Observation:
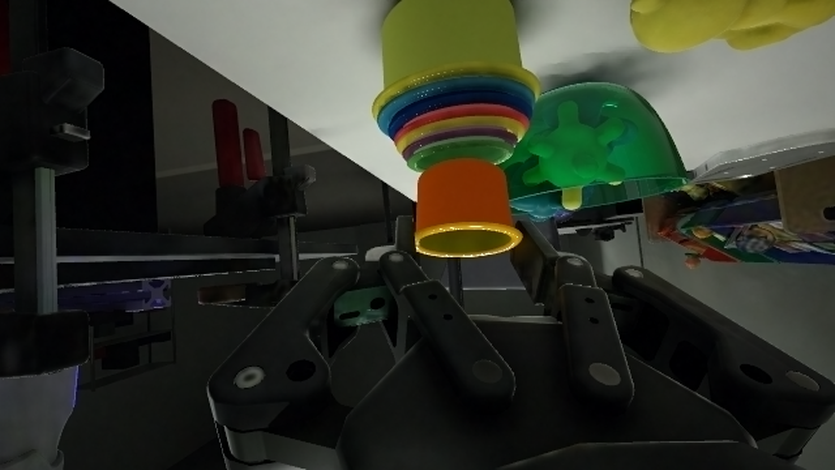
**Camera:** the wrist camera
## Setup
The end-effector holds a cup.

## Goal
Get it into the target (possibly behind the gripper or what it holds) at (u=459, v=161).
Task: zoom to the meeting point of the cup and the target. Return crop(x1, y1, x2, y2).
crop(400, 90, 610, 300)
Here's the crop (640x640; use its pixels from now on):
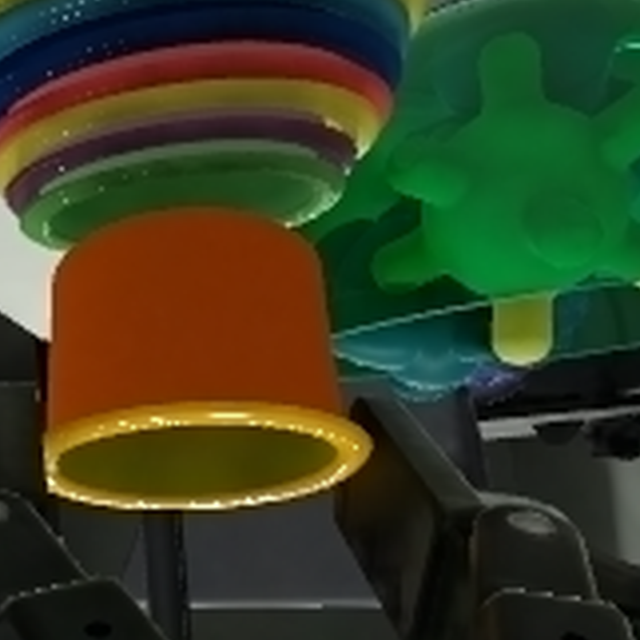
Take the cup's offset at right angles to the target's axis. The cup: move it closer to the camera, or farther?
Farther
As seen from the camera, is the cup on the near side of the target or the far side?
near
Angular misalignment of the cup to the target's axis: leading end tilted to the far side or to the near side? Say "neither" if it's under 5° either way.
Far side
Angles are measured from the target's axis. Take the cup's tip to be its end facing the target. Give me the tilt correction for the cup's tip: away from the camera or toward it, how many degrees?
Toward the camera, 14°
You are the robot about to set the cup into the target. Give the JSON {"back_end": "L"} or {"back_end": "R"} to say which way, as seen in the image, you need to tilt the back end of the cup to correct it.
{"back_end": "R"}
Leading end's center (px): (184, 264)
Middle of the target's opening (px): (180, 218)
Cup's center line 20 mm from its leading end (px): (189, 383)
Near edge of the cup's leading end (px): (179, 202)
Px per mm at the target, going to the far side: 1.5
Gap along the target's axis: 10.8 mm
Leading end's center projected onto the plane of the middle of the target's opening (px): (177, 198)
